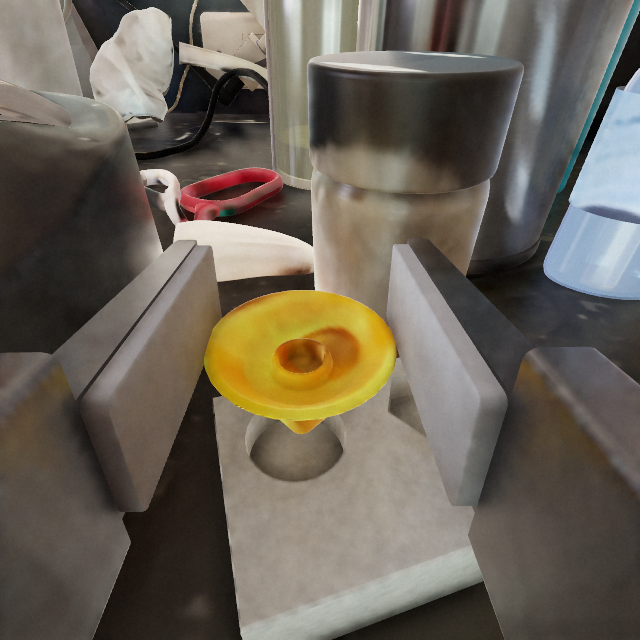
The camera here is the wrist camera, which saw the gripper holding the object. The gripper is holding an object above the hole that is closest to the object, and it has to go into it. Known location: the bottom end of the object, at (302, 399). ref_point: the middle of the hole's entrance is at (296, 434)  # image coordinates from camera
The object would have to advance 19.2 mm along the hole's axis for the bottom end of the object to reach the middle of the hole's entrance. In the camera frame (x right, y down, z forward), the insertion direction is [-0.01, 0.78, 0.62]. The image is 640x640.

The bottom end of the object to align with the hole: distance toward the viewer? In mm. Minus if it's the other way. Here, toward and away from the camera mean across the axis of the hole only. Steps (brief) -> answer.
Lower end at (302, 399), hole at (296, 434)
Gap along the axis ≈ 19.2 mm
Pushed straight in, it lands at (303, 450)
Its miss has a component of 15.9 px toward the viewer
Scale that way ≈ 3.36 px/mm
Offset = 15.9 / 3.36 = 4.7 mm
=> -4.7
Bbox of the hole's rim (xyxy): [245, 395, 346, 481]
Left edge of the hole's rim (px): (245, 437)
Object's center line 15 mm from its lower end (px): (301, 348)
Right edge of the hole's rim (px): (346, 432)
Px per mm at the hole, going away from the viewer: 3.2
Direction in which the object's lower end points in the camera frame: [0.00, 0.79, 0.61]
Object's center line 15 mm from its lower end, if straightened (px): (301, 349)
